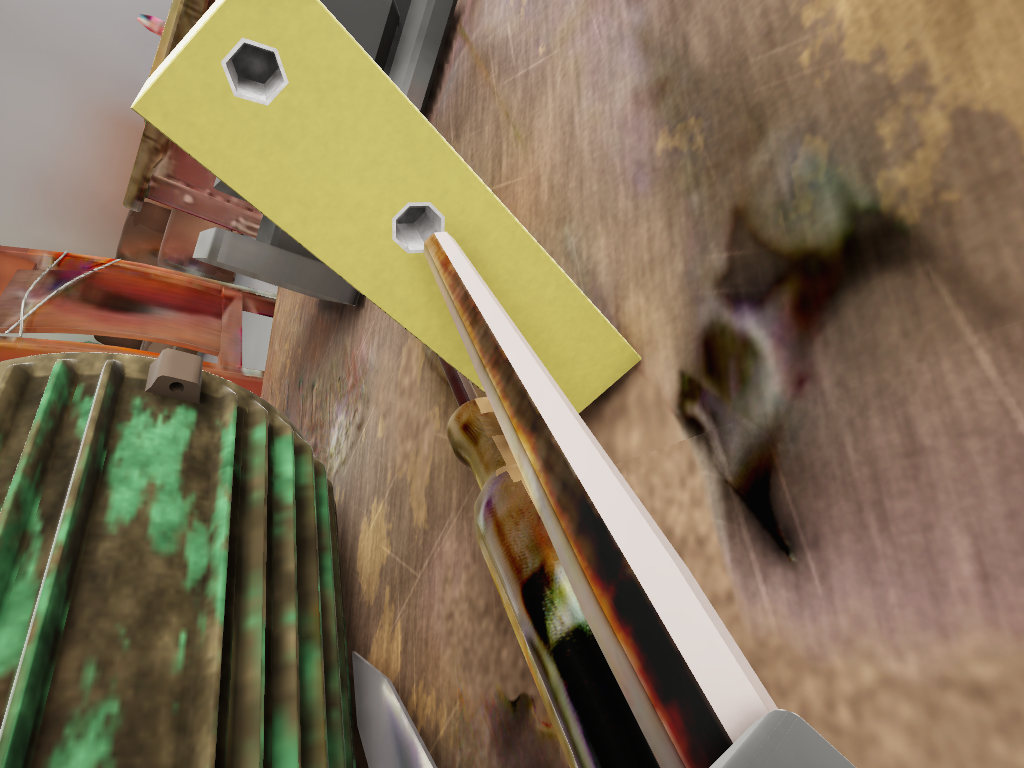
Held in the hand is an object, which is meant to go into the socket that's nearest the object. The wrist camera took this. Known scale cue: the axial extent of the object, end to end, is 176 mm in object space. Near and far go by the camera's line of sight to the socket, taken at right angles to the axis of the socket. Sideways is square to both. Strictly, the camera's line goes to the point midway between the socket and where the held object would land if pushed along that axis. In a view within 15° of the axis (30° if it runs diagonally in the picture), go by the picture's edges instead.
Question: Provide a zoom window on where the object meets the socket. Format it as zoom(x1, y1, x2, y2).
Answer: zoom(330, 90, 560, 320)
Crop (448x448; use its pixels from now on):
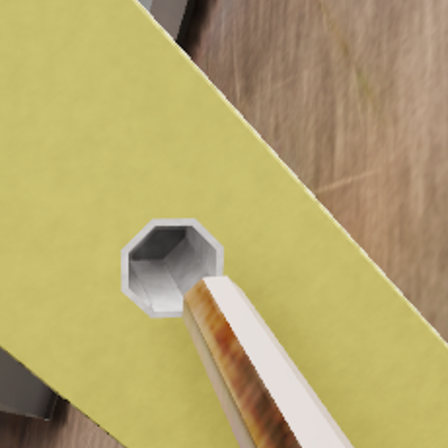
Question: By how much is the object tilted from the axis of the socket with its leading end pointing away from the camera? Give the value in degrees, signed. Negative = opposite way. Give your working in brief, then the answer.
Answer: Leading end at [211, 303]
10 mm back along its center line: [248, 368]
If it were straight, that would be at [238, 348]
The difference has a component of 23.7 px away from the camera
At about 10.41 px/mm, that's 23.7 / 10.41 = 2.3 mm
Its rear end leans asin(2.3 / 10) = 13° that way, so its leading end points towards the camera
Answer: -13
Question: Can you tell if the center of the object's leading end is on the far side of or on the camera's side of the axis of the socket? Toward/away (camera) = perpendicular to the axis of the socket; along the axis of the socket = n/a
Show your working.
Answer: Leading end at [211, 303], socket at [172, 269]
Gap along the axis ≈ 17.2 mm
Pushed straight in, it lands at [173, 237]
Its miss has a component of 27.2 px towards the camera
Scale that way ≈ 9.34 px/mm
Offset = 27.2 / 9.34 = 2.9 mm
Answer: camera's side
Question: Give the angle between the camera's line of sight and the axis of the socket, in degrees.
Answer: 24
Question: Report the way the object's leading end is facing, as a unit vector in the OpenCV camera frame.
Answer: [-0.39, -0.69, 0.61]
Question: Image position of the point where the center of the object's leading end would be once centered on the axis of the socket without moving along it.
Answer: [210, 337]
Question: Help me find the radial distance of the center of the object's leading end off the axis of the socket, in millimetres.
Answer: 3.4
